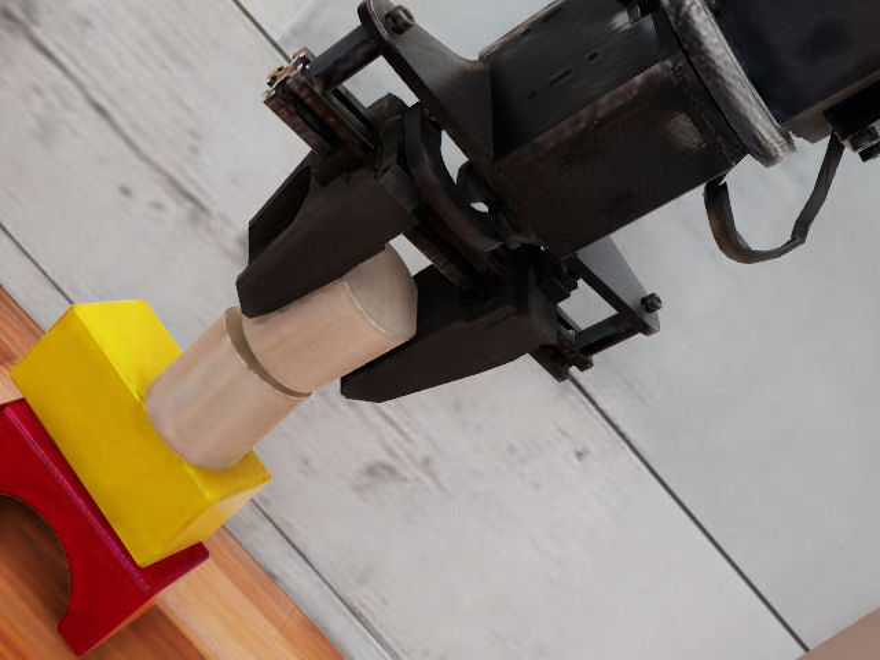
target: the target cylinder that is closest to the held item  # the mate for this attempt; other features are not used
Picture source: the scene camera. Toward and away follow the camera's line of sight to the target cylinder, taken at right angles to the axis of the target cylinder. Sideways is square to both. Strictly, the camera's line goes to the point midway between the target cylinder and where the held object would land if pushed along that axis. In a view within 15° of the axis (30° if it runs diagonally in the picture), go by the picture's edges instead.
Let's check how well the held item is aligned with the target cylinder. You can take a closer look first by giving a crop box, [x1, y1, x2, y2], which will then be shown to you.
[120, 210, 420, 510]
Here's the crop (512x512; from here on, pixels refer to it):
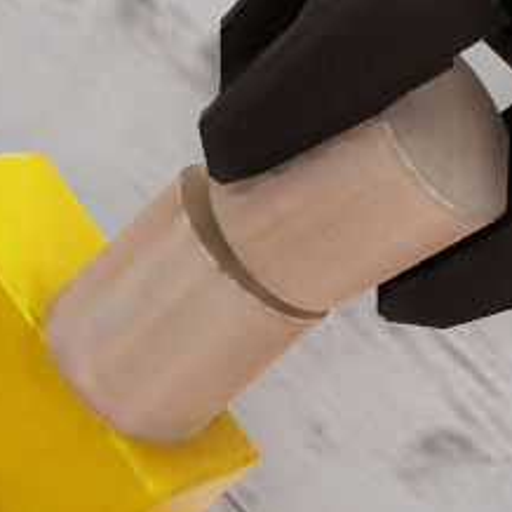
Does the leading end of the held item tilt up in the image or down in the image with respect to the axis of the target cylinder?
up
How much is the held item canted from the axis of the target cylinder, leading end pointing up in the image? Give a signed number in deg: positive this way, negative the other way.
9.7
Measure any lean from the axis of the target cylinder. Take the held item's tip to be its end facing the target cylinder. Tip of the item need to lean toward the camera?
Yes
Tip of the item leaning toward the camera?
No
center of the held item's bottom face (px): (283, 216)
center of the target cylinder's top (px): (259, 239)
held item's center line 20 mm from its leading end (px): (390, 152)
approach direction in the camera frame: [-0.72, 0.62, 0.31]
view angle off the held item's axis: 55.0°
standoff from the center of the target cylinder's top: 5.2 mm
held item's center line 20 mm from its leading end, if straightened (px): (383, 124)
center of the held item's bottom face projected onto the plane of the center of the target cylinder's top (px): (258, 239)
